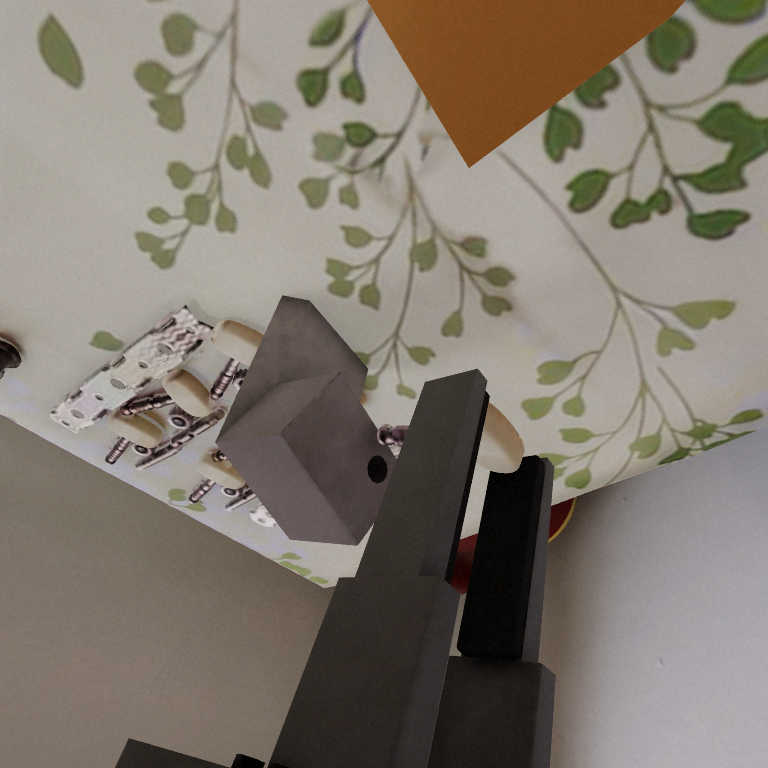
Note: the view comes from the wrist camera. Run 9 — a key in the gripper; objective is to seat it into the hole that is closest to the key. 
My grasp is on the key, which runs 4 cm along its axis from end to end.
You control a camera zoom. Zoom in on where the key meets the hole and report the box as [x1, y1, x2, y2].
[300, 350, 460, 510]
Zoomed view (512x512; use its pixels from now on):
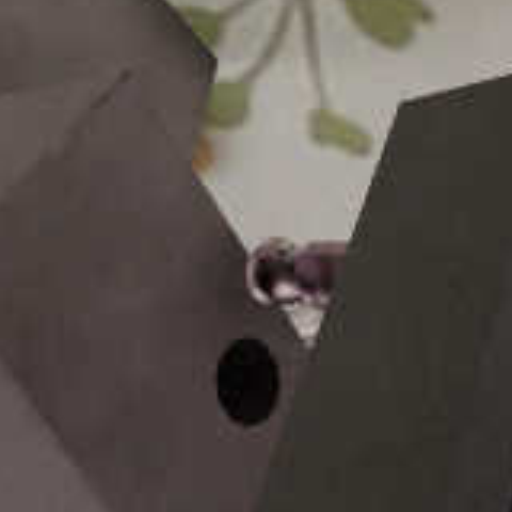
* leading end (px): [267, 273]
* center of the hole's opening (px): [248, 382]
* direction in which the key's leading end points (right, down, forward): [-0.71, 0.06, 0.70]
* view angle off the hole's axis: 44 deg
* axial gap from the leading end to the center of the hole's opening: 0.9 mm
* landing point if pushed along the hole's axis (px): [259, 273]
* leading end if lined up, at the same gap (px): [256, 381]

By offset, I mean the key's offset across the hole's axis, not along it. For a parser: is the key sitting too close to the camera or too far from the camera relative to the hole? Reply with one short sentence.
It is too far from the camera.

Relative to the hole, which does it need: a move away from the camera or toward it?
toward

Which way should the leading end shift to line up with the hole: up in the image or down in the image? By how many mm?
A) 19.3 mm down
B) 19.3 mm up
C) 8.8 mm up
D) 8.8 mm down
D

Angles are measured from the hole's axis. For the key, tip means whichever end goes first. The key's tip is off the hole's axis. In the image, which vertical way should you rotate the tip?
Down
